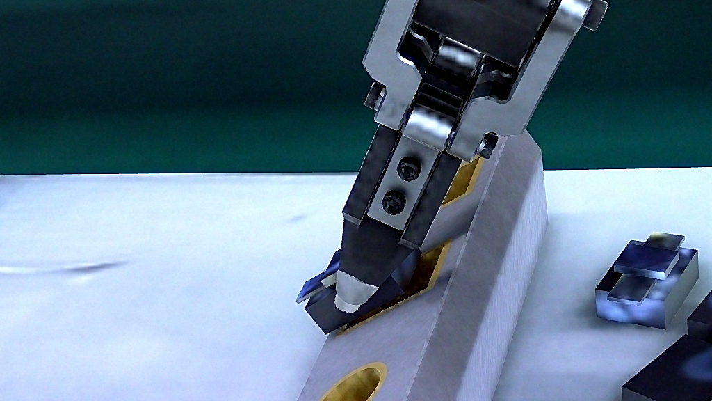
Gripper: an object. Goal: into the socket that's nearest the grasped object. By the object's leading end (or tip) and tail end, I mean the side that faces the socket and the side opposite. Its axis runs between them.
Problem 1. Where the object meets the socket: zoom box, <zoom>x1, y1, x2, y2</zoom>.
<zoom>240, 150, 490, 400</zoom>
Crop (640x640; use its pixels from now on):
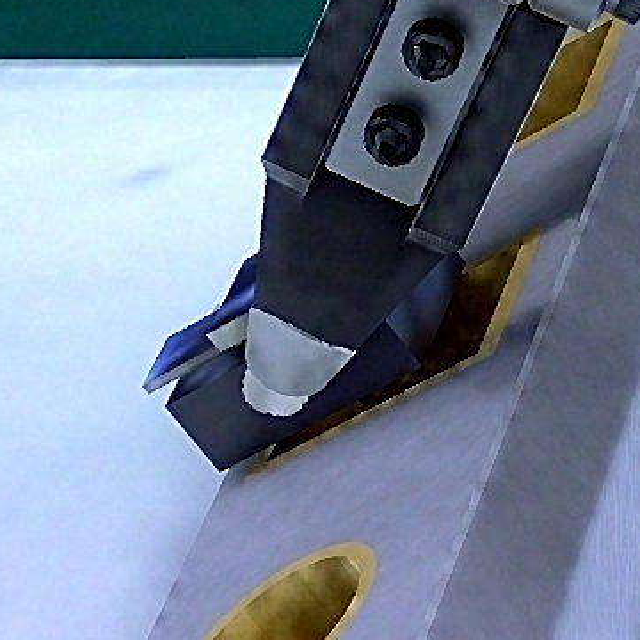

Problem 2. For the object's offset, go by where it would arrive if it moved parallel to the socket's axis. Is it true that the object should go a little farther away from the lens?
No

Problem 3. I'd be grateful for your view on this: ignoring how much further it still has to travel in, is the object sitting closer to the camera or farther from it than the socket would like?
farther

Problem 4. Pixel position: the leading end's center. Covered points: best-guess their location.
(343, 367)

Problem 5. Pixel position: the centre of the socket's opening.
(395, 351)

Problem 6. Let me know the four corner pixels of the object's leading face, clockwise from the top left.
(269, 368), (466, 262), (422, 366), (219, 472)

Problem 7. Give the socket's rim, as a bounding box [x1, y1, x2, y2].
[266, 242, 522, 462]

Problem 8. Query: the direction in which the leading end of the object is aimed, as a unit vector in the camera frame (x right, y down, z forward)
[0.60, 0.75, 0.26]

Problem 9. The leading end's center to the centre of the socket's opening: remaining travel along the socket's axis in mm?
1.7 mm

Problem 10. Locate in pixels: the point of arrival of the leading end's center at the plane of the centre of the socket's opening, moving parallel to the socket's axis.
(353, 379)
